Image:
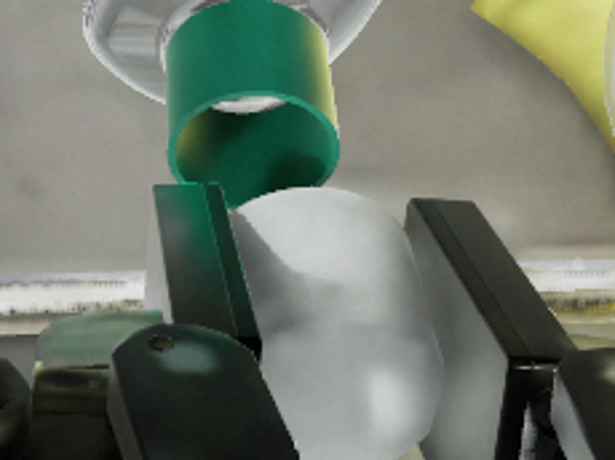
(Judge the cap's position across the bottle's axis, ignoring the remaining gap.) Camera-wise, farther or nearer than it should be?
Nearer

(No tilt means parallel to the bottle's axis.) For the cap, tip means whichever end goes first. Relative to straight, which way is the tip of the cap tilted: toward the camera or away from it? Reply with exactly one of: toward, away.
away

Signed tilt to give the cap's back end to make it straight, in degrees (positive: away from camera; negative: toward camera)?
+5°

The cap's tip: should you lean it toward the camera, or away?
toward

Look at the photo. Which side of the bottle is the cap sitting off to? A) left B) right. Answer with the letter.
B

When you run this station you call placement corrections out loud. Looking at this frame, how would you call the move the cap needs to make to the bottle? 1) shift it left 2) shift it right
1

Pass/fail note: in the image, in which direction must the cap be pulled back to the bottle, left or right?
Left

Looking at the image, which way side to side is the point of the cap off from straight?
Left

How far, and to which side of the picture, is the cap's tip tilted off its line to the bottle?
4° to the left
